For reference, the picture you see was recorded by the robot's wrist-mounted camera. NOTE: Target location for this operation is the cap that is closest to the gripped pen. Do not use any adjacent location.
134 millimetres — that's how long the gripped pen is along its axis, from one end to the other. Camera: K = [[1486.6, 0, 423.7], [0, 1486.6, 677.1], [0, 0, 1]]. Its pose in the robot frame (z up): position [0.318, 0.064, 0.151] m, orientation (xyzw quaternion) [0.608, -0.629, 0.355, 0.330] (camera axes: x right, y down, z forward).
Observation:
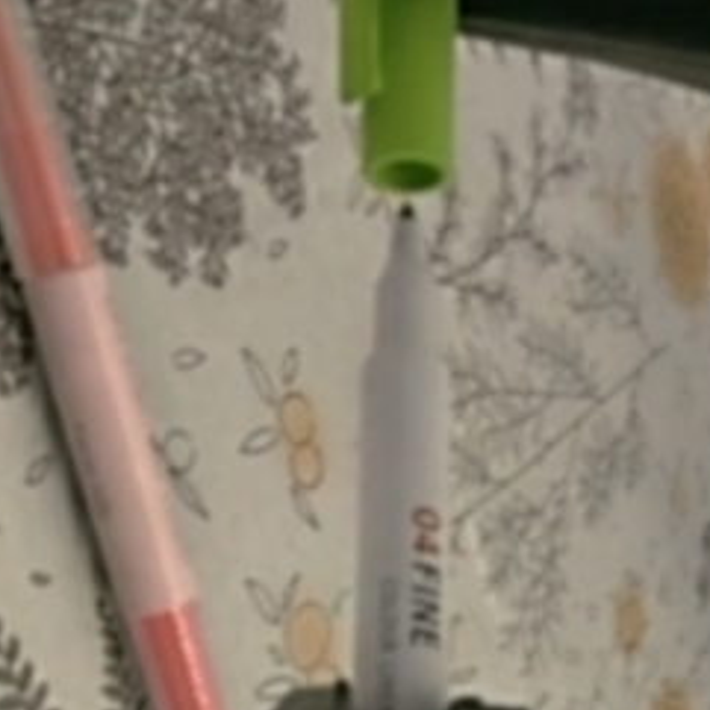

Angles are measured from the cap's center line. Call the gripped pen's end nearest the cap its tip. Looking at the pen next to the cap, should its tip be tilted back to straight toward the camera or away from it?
Its tip should be tilted back toward the camera.
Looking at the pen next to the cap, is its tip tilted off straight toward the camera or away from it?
Its tip is tilted off away from the camera.
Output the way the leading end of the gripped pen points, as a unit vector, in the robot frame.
[0.93, -0.32, -0.15]
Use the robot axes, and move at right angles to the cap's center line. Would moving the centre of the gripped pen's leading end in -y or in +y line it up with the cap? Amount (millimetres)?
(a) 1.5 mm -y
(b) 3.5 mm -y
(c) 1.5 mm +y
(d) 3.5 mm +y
a
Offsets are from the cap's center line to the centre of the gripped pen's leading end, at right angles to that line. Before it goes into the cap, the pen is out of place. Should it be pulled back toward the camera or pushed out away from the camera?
Pushed out
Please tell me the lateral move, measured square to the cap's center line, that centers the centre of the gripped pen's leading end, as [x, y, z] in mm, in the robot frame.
[-0.1, -1.5, -1.0]
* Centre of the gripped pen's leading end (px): (407, 202)
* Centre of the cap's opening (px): (407, 175)
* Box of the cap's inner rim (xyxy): [373, 159, 442, 189]
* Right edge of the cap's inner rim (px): (442, 175)
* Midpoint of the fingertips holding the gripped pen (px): (396, 687)
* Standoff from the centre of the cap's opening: 4.3 mm
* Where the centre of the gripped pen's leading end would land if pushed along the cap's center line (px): (407, 168)
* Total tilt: 16 deg
